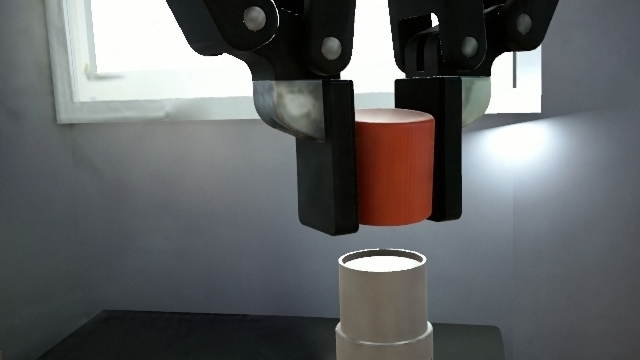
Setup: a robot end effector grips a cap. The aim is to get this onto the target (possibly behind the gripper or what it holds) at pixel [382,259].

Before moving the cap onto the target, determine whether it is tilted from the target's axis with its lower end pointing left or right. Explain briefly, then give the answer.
Lower end at x=380, y=210
20 mm back along its center line: x=382, y=136
If it were straight, that would be at x=378, y=134
The difference has a component of 4.0 px right
At about 3.89 px/mm, that's 4.0 / 3.89 = 1.0 mm
Its tail end leans asin(1.0 / 20) = 3° that way, so its lower end points left
Answer: left
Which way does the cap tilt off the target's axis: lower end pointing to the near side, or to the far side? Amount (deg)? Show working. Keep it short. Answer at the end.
If it were straight, the cap would be seen about 79° from end-on
It's seen about 73° from end-on
Its tail end leans 79 - 73 = 6° to the near side, so its lower end points to the far side
Answer: far side, 6°
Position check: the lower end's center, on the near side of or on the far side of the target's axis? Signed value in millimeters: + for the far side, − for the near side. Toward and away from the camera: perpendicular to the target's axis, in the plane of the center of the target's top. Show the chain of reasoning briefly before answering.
Lower end at x=380, y=210, target at x=382, y=259
Gap along the axis ≈ 14.2 mm
Pushed straight on, it lands at x=381, y=262
Its miss has a component of 3.5 px to the near side
Scale that way ≈ 0.98 px/mm
Offset = 3.5 / 0.98 = 3.6 mm
Answer: -3.6
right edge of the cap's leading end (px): x=431, y=212
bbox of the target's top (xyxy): [338, 248, 426, 271]
